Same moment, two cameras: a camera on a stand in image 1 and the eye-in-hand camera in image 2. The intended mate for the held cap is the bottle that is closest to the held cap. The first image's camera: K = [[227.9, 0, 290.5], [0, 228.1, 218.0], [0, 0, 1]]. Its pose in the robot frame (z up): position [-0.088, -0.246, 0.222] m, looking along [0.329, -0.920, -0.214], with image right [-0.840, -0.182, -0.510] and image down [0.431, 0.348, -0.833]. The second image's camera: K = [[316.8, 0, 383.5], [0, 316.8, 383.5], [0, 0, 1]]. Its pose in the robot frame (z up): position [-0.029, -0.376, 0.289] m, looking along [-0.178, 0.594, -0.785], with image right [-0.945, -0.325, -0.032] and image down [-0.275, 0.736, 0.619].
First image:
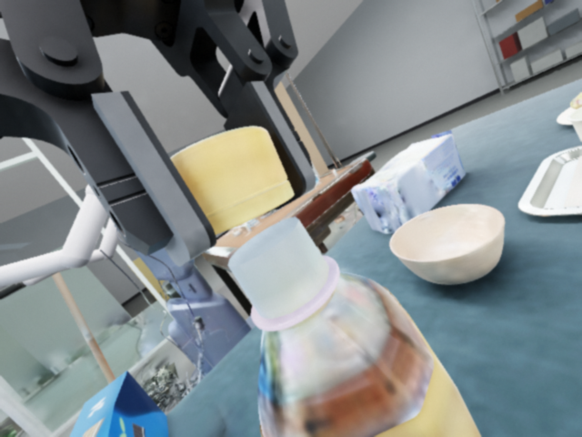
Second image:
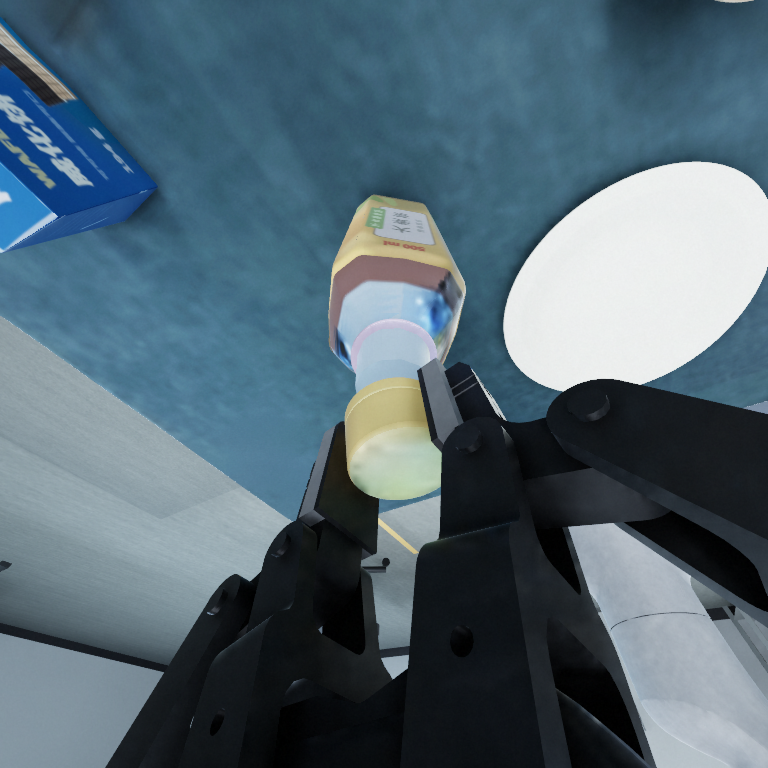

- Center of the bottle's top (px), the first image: [263, 239]
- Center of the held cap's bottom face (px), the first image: [246, 215]
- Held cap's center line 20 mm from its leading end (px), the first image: [216, 153]
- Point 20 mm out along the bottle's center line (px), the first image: [228, 186]
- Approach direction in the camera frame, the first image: [0.51, 0.83, 0.21]
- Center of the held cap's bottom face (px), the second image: [394, 416]
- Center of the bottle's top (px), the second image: [393, 391]
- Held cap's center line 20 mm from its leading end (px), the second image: [403, 465]
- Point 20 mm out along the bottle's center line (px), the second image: [393, 434]
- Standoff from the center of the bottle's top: 9.9 mm
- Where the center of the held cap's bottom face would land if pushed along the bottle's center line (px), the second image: [394, 397]
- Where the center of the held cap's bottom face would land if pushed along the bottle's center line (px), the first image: [263, 241]
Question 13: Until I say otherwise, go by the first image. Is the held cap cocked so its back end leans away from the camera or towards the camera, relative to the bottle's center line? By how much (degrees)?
Away, 1°
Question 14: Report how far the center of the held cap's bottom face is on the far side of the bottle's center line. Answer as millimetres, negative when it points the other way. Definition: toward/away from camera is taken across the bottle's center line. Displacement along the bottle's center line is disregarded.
-2.7
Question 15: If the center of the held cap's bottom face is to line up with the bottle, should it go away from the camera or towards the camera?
Away
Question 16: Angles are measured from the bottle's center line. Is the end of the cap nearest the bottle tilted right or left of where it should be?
left
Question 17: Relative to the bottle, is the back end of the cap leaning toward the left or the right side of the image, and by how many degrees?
Toward the right side, 8 degrees
